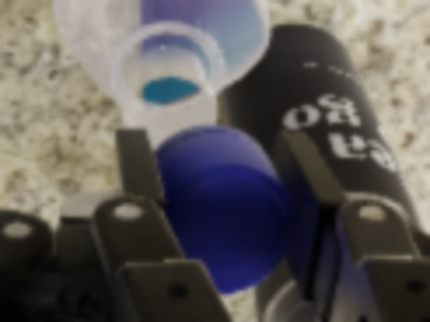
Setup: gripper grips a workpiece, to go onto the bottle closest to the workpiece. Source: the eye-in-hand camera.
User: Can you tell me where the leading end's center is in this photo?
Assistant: (205, 187)
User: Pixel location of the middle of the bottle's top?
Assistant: (169, 112)
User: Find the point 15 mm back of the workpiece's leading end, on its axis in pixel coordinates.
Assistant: (218, 218)
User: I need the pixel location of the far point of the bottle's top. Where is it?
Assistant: (174, 151)
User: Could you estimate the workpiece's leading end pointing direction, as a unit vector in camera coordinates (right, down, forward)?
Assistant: [-0.03, -0.39, 0.92]
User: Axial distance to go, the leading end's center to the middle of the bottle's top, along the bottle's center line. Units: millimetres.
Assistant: 33 mm
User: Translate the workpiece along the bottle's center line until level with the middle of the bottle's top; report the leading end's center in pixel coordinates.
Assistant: (196, 104)
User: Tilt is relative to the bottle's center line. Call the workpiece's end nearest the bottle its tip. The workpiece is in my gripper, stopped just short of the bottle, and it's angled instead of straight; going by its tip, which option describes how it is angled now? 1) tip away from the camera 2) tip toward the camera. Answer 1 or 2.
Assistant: 1
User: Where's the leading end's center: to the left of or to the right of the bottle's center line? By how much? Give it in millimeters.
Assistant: 7 mm right
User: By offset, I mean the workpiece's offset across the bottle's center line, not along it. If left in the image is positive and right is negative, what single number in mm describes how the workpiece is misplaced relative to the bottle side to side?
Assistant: -7 mm
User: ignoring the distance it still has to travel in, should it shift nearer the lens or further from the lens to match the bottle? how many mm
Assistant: further from the lens, 2 mm
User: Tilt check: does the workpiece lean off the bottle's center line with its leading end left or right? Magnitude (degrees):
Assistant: 6 degrees left
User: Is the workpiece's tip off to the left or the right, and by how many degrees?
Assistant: The left, 6°
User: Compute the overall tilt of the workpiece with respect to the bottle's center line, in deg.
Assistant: 15
